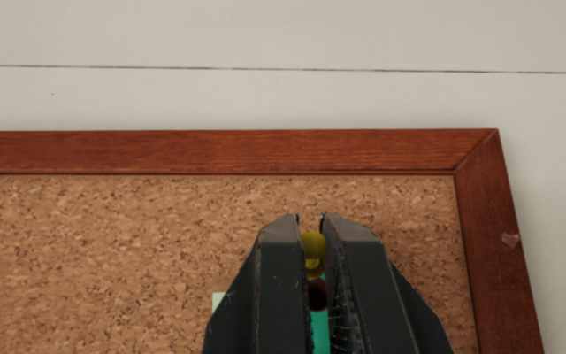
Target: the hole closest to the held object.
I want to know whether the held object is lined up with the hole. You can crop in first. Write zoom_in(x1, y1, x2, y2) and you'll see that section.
zoom_in(250, 230, 360, 340)
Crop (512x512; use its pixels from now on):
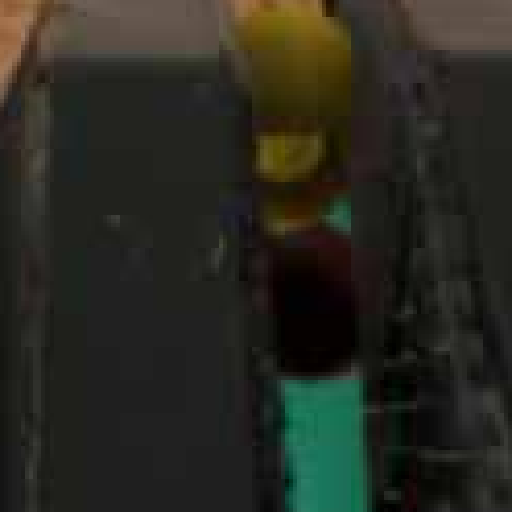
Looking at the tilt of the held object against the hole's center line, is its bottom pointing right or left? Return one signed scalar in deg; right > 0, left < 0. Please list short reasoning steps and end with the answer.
Bottom at (281, 236)
20 mm back along its center line: (287, 94)
If it were straight, that would be at (285, 160)
The difference has a component of 3.7 px right
At about 20.05 px/mm, that's 3.7 / 20.05 = 0.2 mm
Its top leans asin(0.2 / 20) = 1° that way, so its bottom points left
Answer: -1
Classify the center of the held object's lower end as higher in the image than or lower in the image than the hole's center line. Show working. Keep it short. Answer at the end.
Bottom at (281, 236), hole at (306, 300)
Gap along the axis ≈ 5.1 mm
Pushed straight in, it lands at (280, 252)
Its miss has a component of 48.3 px up in the image
Scale that way ≈ 16.8 px/mm
Offset = 48.3 / 16.8 = 2.9 mm
Answer: Higher
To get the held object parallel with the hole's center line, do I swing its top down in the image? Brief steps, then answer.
Bottom at (281, 236)
20 mm back along its center line: (287, 94)
If it were straight, that would be at (285, 160)
The difference has a component of 66.6 px up in the image
At about 19.8 px/mm, that's 66.6 / 19.8 = 3.4 mm
Its top leans asin(3.4 / 20) = 10° that way, so its bottom points down in the image
Answer: Yes
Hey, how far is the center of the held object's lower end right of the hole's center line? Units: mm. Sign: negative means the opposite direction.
-1.5
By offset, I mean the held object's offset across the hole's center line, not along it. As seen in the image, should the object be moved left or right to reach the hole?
Right
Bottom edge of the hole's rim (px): (308, 374)
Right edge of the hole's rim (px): (378, 299)
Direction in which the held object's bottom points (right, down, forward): [0.04, 0.56, 0.83]
